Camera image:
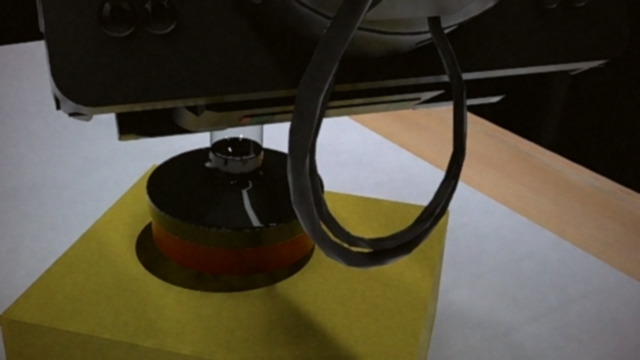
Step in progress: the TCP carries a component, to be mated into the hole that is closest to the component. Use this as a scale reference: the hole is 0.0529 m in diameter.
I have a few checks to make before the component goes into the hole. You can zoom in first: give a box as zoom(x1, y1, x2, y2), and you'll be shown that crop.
zoom(40, 40, 360, 360)
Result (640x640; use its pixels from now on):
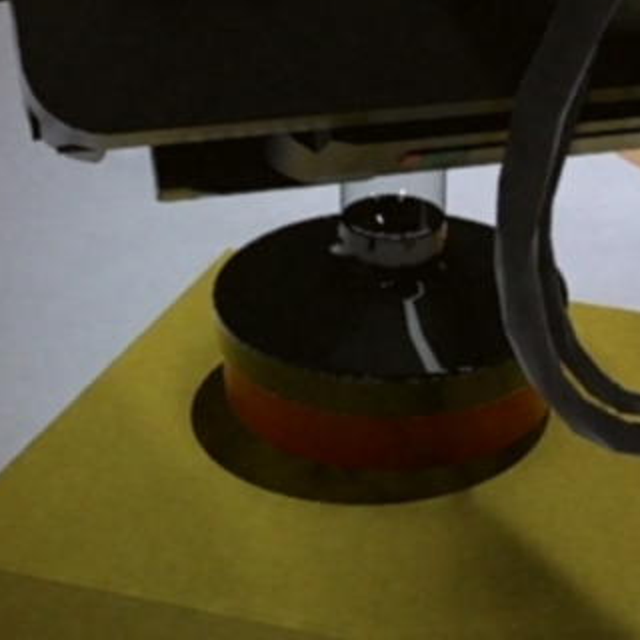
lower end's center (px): [391, 378]
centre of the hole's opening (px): [372, 403]
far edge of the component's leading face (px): [390, 299]
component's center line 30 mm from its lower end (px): [393, 199]
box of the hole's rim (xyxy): [191, 319, 549, 505]
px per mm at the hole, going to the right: 6.8
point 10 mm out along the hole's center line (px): [371, 344]
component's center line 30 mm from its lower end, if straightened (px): [390, 197]
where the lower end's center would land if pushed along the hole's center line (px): [391, 383]
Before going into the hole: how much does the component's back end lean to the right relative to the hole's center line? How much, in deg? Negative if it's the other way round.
+1
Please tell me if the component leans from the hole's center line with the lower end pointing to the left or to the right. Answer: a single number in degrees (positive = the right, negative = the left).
-1
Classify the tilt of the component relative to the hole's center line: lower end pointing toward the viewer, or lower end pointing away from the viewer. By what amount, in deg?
away, 1°
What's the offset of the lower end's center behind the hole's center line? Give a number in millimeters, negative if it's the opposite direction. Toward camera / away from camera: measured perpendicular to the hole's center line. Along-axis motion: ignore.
+6
